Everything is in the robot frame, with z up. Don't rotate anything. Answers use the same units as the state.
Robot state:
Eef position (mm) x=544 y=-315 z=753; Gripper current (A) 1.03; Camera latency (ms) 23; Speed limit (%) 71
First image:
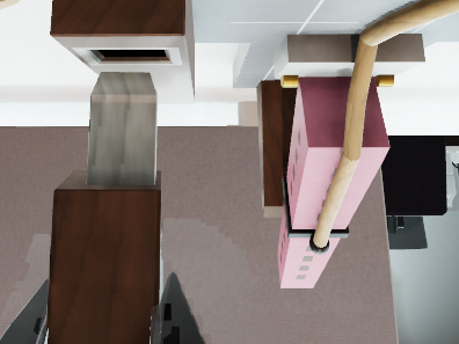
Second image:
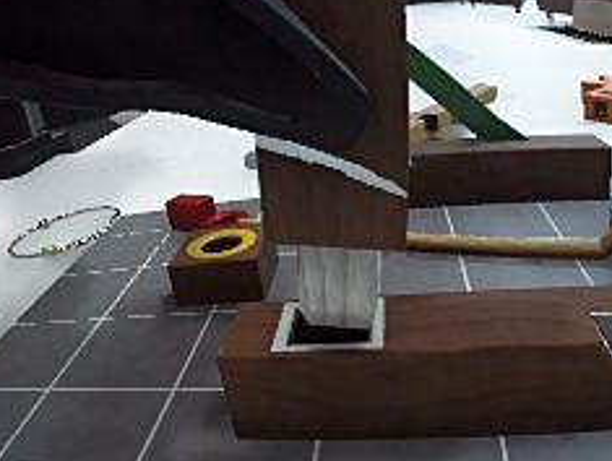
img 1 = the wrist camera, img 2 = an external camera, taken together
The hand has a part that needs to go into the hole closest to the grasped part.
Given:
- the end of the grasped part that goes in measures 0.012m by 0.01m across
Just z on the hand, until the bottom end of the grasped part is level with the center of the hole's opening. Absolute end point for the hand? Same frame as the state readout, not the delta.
x=544 y=-315 z=751
